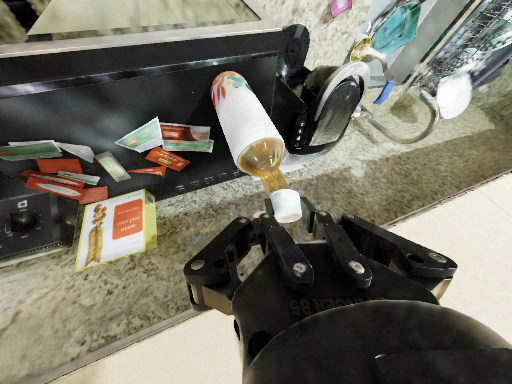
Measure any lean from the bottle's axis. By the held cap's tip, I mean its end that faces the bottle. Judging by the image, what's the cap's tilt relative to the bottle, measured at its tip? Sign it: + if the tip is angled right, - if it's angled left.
19°
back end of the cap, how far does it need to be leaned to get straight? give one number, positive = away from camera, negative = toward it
+11°
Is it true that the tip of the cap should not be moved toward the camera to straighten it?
No
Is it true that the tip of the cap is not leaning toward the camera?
Yes
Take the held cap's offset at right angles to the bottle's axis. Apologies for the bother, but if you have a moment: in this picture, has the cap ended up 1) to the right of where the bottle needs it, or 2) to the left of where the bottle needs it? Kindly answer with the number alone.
1
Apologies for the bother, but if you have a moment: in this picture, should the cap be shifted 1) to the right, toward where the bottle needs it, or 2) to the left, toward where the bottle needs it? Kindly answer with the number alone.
2
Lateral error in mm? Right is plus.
2.4 mm
